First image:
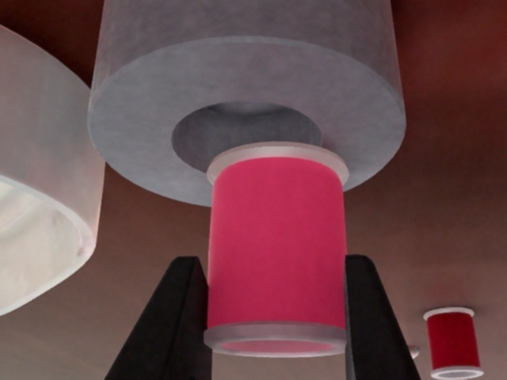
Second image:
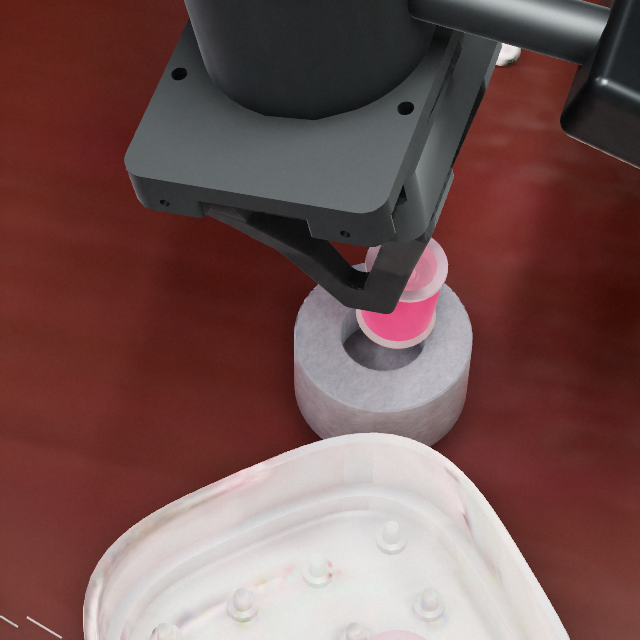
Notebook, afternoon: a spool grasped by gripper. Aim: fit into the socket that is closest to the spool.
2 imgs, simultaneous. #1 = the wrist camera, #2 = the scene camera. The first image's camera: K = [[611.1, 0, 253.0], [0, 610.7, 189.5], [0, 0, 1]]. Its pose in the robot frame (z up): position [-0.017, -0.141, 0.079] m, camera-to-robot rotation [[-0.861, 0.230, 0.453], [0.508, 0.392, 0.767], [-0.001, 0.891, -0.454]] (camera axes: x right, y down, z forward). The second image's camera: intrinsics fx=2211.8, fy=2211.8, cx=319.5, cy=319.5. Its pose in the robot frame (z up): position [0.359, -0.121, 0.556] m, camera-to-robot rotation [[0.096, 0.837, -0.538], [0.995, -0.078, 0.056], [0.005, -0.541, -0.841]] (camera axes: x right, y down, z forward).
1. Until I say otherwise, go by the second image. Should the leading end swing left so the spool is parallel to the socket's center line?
No

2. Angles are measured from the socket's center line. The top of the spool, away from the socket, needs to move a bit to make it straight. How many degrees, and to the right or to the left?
5° to the left

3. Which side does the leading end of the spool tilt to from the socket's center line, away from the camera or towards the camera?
Away

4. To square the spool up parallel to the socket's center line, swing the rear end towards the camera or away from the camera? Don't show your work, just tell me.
Away

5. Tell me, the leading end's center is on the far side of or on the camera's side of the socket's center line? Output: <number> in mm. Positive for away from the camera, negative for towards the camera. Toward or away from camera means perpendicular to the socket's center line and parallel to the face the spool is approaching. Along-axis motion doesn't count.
+4.1

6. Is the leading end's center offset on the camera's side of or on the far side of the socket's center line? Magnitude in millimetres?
4.1 mm to the far side

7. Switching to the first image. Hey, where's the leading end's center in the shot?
[277, 171]

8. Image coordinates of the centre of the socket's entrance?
[246, 144]

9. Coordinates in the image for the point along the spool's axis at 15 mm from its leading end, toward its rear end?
[277, 262]

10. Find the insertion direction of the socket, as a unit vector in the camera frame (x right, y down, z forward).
[0.00, -0.89, 0.45]

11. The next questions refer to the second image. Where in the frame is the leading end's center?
[395, 314]

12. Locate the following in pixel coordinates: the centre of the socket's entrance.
[383, 334]

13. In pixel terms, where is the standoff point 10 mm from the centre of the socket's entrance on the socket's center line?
[384, 314]

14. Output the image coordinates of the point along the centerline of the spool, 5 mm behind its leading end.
[397, 305]

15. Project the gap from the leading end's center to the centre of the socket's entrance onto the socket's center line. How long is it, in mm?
4.3 mm

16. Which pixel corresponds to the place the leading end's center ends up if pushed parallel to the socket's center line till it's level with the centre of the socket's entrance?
[395, 322]

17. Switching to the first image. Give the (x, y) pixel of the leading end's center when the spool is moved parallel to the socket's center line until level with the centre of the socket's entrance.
[277, 149]

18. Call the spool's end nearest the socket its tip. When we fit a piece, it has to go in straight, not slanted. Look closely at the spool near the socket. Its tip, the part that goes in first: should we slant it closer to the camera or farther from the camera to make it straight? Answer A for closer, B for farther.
B

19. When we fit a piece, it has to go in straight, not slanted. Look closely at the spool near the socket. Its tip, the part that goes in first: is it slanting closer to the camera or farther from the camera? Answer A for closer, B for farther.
A

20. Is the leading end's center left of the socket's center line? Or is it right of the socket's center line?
Right
